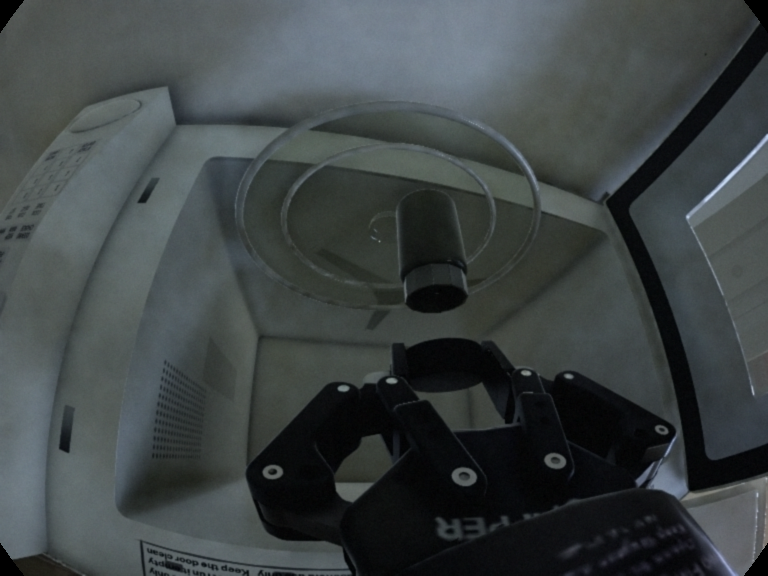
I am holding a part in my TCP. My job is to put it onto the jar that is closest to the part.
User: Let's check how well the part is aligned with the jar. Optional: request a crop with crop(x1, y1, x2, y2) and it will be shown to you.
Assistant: crop(350, 250, 510, 410)
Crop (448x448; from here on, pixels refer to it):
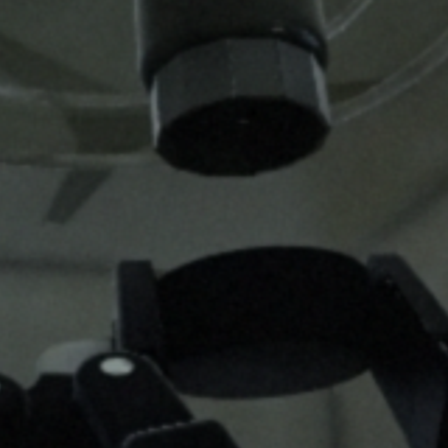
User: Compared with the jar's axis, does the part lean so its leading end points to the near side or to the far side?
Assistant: far side
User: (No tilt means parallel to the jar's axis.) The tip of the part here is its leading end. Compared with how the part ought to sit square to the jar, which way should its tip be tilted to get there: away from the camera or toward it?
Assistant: Toward it
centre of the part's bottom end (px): (259, 287)
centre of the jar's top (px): (243, 140)
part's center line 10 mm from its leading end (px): (263, 337)
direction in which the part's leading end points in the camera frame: [0.00, -0.84, 0.54]
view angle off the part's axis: 70°
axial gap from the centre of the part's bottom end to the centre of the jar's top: 32.8 mm
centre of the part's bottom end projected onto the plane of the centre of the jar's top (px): (244, 134)
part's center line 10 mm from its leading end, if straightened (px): (264, 337)
